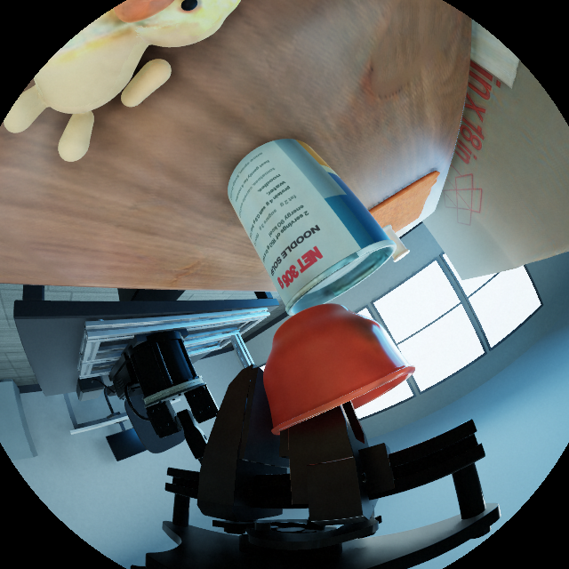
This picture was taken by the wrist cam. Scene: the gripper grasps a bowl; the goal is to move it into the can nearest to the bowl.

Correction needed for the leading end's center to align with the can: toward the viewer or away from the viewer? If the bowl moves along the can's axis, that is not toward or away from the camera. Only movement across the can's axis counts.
away

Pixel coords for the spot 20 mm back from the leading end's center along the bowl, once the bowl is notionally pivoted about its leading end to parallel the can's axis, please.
x=337, y=374

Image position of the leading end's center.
x=310, y=326

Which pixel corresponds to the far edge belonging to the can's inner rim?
x=344, y=292

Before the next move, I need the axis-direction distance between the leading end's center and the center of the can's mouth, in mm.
12

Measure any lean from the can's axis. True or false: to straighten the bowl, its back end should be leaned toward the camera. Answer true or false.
false

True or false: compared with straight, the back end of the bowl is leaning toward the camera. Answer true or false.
true

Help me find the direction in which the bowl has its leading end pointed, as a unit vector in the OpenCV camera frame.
[-0.31, -0.71, 0.64]

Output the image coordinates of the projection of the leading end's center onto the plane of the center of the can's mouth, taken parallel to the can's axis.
x=294, y=297

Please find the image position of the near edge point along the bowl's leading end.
x=295, y=310

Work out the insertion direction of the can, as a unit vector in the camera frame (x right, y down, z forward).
[-0.46, -0.84, 0.29]

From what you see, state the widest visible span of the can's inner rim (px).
120

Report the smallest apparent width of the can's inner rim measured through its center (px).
21

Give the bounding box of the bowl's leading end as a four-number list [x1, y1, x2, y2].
[272, 299, 346, 347]

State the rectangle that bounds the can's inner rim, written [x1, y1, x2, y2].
[291, 247, 393, 313]

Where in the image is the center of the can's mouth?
x=344, y=283

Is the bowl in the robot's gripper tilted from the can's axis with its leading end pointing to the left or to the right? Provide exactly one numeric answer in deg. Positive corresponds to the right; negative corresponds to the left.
1

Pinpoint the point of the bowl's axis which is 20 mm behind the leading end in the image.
x=332, y=375
